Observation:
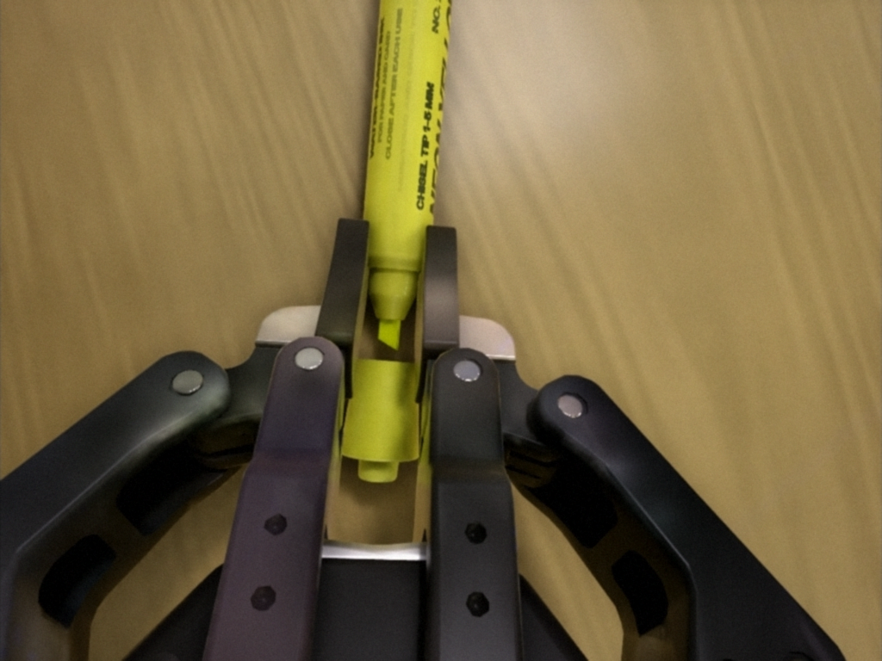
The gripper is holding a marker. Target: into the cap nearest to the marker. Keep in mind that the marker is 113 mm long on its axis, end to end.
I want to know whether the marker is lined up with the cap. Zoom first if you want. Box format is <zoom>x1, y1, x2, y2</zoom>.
<zoom>320, 200, 500, 380</zoom>
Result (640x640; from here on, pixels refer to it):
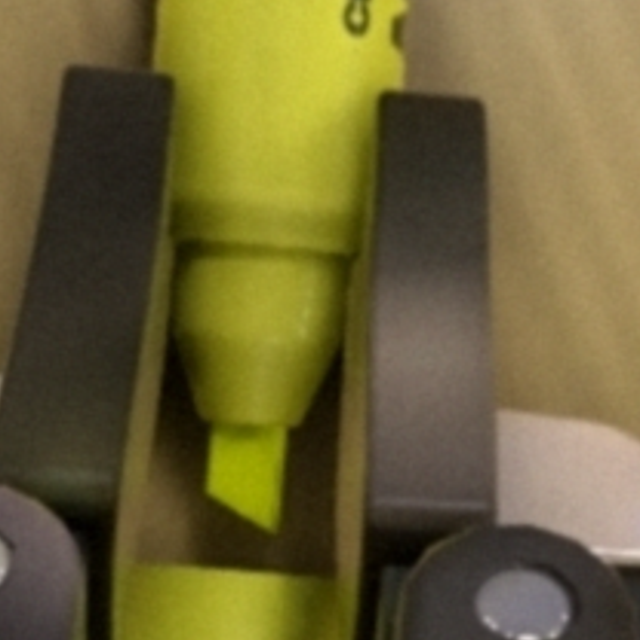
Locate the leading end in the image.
[254, 530]
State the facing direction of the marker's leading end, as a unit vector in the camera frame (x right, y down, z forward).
[-0.09, 0.99, 0.06]
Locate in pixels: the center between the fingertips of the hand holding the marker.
[265, 201]
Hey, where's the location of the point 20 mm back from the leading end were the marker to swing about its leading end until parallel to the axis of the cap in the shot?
[278, 247]
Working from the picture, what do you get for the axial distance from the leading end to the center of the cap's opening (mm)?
3.0
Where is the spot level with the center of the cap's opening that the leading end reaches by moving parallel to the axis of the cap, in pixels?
[250, 573]
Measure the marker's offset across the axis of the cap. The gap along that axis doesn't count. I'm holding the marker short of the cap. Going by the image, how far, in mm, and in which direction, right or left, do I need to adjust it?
0.7 mm, left
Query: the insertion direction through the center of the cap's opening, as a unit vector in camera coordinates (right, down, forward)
[-0.08, 0.99, -0.07]
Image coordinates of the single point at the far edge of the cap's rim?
[240, 572]
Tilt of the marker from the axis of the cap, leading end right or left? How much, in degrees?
0°
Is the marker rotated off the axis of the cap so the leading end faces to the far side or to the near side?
far side
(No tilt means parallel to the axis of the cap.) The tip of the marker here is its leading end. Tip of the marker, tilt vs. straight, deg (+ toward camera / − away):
-8°
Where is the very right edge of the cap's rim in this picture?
[336, 579]
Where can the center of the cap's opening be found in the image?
[239, 572]
